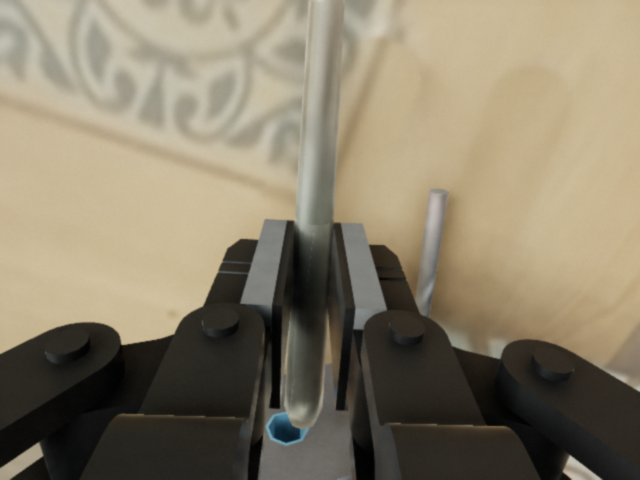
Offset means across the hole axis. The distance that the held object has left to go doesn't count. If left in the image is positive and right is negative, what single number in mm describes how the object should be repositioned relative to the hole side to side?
+4.3 mm
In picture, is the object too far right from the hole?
Yes
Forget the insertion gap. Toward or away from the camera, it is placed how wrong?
Too much toward the camera
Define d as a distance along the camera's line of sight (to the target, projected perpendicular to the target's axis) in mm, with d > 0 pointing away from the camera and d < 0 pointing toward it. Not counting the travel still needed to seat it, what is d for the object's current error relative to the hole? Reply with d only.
-4.5
